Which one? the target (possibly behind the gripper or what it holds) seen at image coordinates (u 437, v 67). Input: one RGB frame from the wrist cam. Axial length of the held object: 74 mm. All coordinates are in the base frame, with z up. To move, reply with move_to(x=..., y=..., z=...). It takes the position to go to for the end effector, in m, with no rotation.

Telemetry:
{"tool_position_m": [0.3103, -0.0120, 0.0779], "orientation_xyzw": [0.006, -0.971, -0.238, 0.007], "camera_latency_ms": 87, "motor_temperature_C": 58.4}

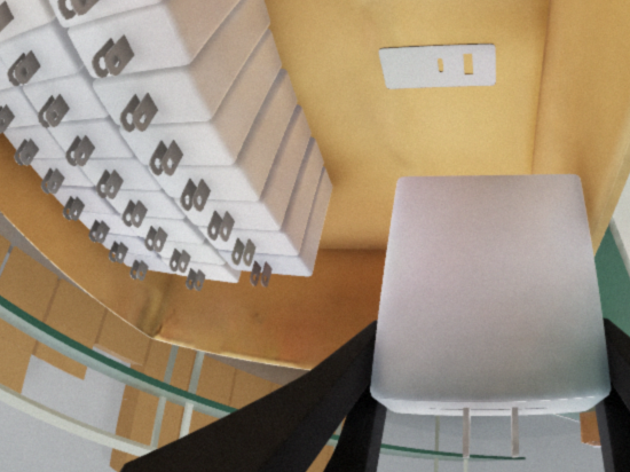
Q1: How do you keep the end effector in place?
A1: move_to(x=0.3103, y=-0.0120, z=0.0779)
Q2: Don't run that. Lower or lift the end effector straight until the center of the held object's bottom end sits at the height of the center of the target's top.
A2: move_to(x=0.3103, y=-0.0120, z=0.0006)
